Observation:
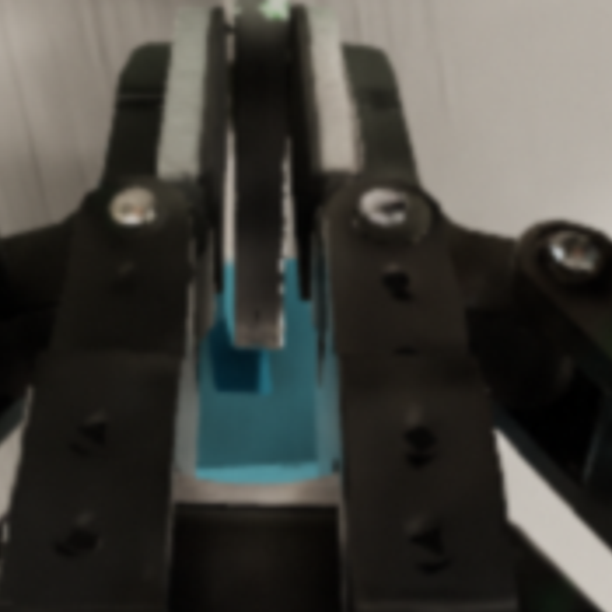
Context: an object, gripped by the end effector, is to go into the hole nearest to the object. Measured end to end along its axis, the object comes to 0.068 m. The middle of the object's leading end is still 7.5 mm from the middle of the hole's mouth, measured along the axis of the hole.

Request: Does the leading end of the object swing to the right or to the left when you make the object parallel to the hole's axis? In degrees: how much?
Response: left, 0.6 deg
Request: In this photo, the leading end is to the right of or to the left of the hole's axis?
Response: right
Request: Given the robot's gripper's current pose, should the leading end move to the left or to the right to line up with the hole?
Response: left
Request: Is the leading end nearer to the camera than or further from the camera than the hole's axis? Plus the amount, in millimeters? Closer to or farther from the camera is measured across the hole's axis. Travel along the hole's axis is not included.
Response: nearer, 0.2 mm
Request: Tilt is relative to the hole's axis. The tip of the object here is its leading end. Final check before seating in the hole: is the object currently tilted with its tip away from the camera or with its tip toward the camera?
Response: It is tilted with its tip 23.4° toward the camera.
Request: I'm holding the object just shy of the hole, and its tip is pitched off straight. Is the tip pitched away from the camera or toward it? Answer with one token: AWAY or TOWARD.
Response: TOWARD
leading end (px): [252, 329]
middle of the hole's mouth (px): [238, 355]
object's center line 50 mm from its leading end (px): [255, 18]
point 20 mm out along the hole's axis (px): [239, 277]
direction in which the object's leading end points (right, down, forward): [0.01, 0.95, 0.31]
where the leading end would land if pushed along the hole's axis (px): [252, 357]
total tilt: 23.4 deg
